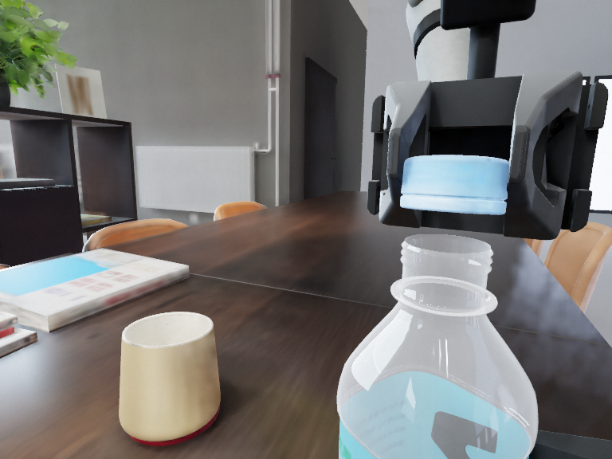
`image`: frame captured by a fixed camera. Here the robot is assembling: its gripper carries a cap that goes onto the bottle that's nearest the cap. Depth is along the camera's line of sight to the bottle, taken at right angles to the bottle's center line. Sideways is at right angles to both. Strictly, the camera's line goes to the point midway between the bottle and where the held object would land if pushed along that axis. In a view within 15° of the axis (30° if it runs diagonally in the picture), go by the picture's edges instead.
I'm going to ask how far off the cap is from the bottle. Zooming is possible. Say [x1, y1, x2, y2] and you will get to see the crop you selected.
[340, 120, 510, 290]
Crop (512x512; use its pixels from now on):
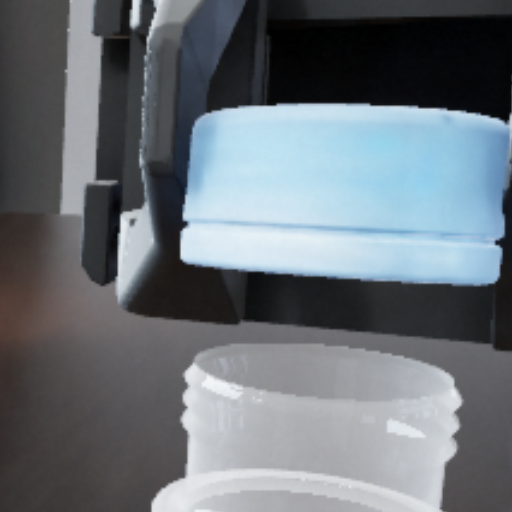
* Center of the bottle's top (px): (318, 374)
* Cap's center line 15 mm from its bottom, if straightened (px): (344, 125)
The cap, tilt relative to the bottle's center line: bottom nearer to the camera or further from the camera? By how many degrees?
Nearer, 5 degrees
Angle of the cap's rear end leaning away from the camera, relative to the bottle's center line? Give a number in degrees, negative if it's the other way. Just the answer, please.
+5
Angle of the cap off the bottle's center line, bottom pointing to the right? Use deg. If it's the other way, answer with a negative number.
-1
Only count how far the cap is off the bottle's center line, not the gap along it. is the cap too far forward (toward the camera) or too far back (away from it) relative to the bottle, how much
too far back, 2.3 mm
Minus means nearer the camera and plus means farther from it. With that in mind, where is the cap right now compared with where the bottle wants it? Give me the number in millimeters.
+2.3 mm
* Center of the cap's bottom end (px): (331, 272)
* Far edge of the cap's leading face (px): (331, 268)
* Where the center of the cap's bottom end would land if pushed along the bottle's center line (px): (322, 369)
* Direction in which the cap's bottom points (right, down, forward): [-0.06, 0.99, 0.11]
